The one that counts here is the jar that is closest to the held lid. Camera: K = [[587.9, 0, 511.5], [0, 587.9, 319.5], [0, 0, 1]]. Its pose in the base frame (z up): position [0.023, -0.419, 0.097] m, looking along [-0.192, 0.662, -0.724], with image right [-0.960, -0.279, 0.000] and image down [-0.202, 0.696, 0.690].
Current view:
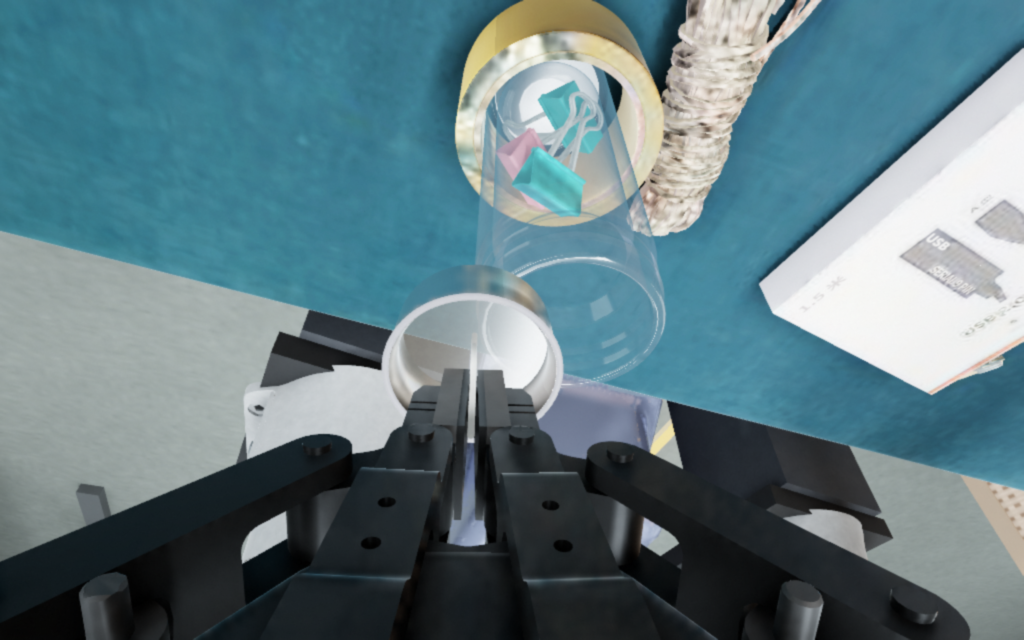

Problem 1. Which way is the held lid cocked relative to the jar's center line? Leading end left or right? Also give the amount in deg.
Left, 2°
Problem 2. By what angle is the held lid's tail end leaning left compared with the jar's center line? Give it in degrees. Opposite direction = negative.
-2
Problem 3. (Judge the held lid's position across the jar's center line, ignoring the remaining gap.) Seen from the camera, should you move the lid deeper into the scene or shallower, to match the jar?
Deeper
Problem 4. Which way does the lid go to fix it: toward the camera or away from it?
Away from the camera, 7.1 mm.
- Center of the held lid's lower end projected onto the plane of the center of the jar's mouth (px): (475, 315)
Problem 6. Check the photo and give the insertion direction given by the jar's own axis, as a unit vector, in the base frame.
[0.00, 0.00, -1.00]
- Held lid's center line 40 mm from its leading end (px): (471, 416)
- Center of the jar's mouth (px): (571, 329)
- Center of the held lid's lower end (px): (474, 333)
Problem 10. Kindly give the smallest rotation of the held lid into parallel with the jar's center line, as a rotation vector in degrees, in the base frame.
[-13, -2, 0]
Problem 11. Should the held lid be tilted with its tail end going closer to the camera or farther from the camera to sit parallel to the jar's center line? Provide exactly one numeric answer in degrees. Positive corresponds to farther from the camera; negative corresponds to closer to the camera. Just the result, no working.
13
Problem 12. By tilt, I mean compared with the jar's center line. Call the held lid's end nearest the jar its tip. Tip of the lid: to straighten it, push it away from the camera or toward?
Toward
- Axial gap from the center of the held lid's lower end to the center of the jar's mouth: 8.2 mm
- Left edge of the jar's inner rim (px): (488, 331)
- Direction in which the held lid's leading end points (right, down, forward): [-0.04, -0.50, 0.86]
